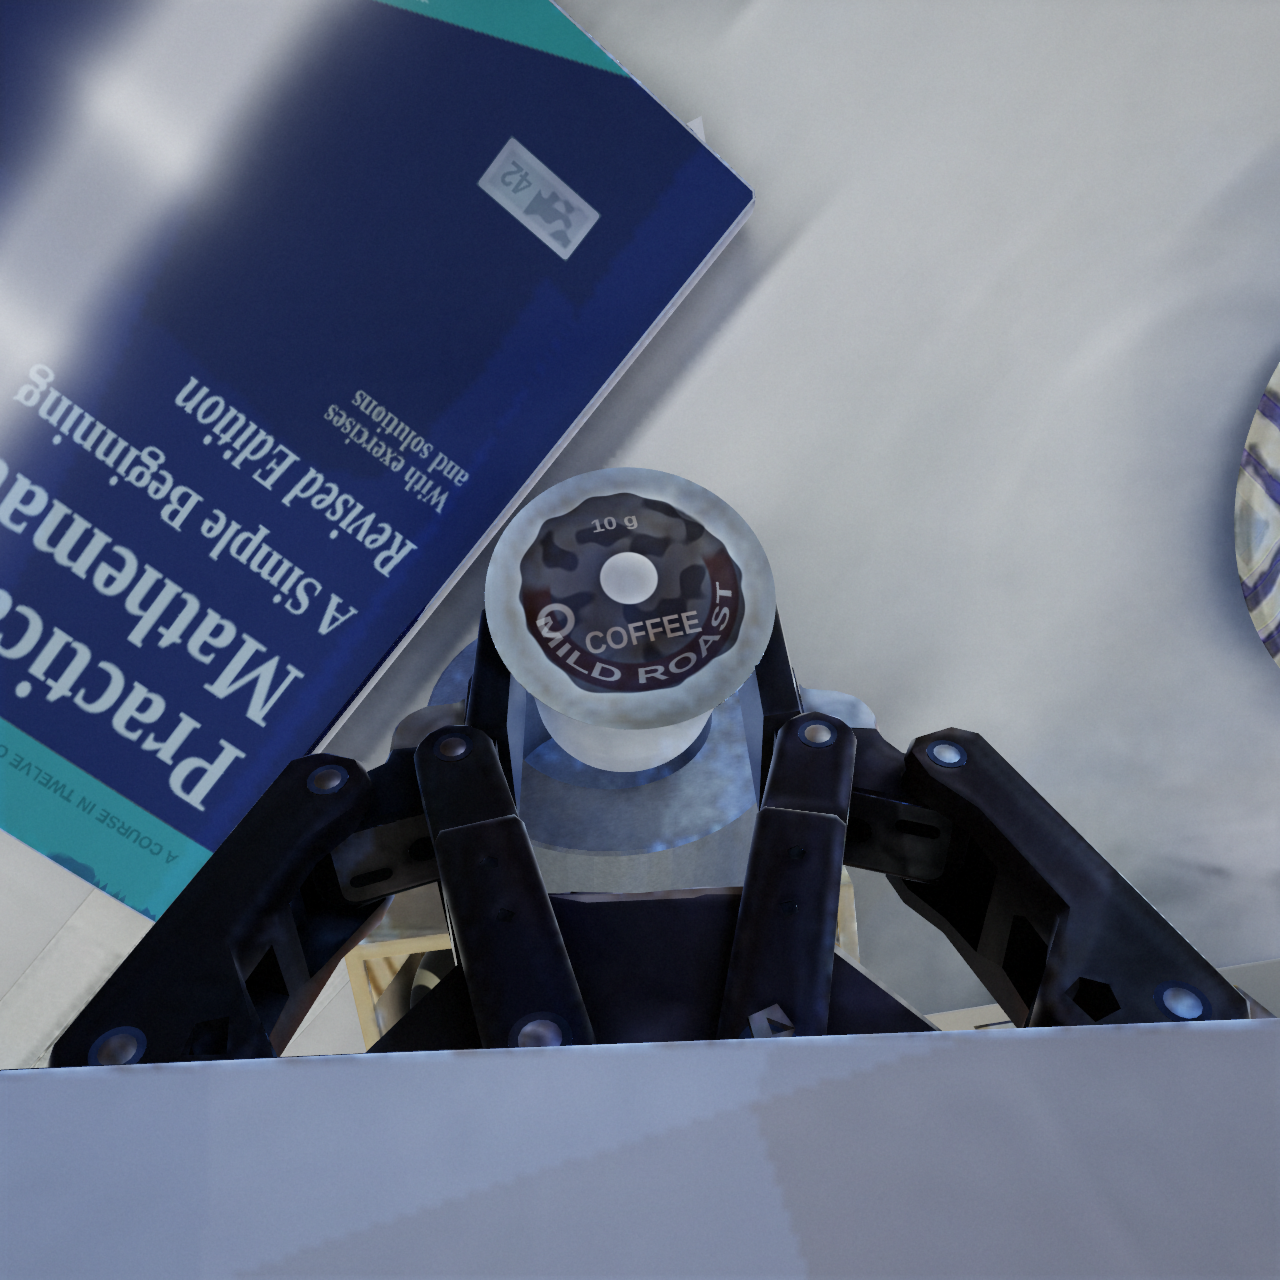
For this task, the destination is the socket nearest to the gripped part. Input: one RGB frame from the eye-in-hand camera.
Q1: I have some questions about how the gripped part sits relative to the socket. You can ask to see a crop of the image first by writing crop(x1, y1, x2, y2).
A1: crop(350, 410, 890, 950)
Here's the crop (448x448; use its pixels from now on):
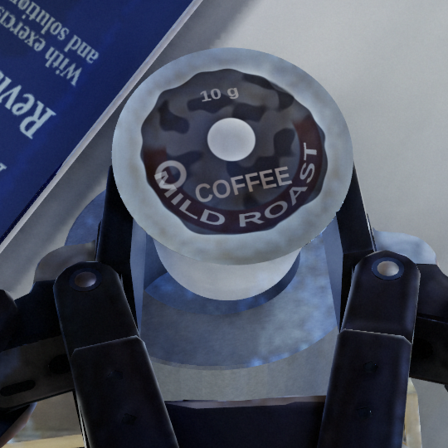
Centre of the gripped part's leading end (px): (227, 230)
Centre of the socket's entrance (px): (214, 249)
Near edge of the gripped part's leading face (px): (226, 302)
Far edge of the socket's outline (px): (215, 192)
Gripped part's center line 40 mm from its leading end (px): (232, 162)
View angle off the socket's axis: 46°
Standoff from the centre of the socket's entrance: 14 mm
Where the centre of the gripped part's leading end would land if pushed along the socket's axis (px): (226, 270)

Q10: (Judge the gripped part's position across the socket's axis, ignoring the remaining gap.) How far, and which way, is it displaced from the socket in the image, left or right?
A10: 3 mm right

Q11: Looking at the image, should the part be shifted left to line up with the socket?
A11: Yes

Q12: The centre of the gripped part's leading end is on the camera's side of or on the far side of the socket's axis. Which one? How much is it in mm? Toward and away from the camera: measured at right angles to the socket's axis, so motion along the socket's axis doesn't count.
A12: Camera's side, 8 mm

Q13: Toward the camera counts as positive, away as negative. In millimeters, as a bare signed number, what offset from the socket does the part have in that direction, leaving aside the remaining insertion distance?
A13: 8

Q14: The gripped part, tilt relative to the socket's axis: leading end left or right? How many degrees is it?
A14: Left, 1°

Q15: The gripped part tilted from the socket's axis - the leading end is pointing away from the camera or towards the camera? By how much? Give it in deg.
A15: Away, 25°
